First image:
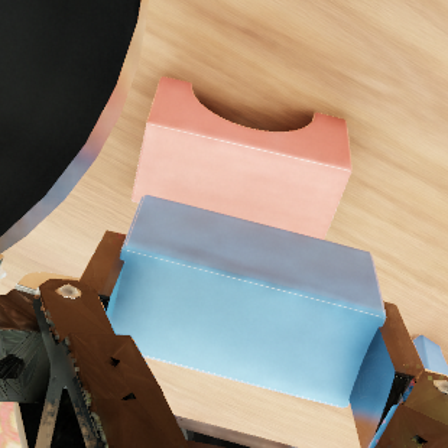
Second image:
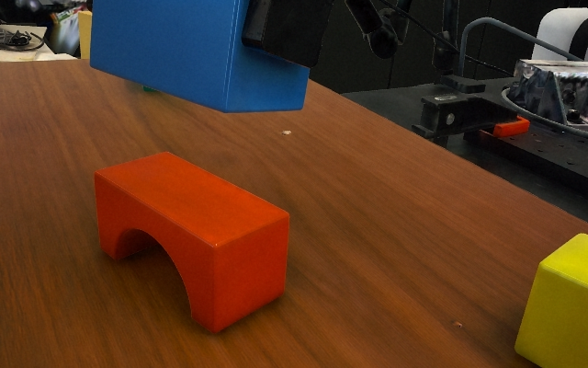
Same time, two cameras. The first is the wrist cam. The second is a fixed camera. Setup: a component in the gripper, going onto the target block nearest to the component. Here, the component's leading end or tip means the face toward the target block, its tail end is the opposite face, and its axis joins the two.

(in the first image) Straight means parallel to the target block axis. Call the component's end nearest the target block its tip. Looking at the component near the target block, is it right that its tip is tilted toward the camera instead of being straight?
No

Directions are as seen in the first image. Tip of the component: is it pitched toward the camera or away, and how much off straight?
Away, 9.0°

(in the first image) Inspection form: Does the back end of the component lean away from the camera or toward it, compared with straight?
The back end leans 9.0° toward the camera.

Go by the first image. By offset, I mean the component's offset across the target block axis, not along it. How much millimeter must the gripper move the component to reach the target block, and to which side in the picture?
3.1 mm to the left

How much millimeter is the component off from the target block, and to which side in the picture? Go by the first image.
3.1 mm to the right

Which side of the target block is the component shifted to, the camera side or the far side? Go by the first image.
The far side, 2.4 mm.
